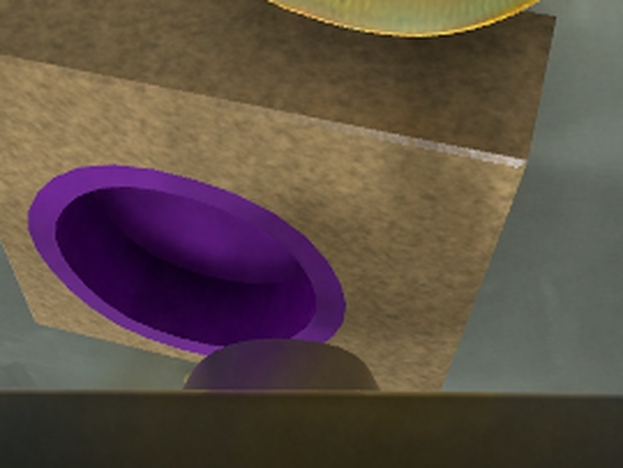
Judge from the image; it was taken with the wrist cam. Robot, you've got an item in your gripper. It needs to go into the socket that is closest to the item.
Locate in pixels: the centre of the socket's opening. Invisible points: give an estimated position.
(183, 276)
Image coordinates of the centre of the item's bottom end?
(279, 379)
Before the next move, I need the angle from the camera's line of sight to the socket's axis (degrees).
61
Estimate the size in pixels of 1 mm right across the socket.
5.6
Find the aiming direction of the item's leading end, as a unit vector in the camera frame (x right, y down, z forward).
[0.02, -0.89, 0.46]
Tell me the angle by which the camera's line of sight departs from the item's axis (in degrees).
62
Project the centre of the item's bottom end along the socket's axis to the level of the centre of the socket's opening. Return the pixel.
(301, 305)
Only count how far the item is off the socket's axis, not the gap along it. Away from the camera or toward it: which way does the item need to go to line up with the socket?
away
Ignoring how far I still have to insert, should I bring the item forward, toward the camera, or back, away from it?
I should bring it back.
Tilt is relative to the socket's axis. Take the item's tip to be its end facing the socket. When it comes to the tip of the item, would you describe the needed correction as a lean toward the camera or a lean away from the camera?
Toward
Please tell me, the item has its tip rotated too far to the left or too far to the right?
Too far to the left.
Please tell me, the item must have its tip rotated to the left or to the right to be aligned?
To the right.
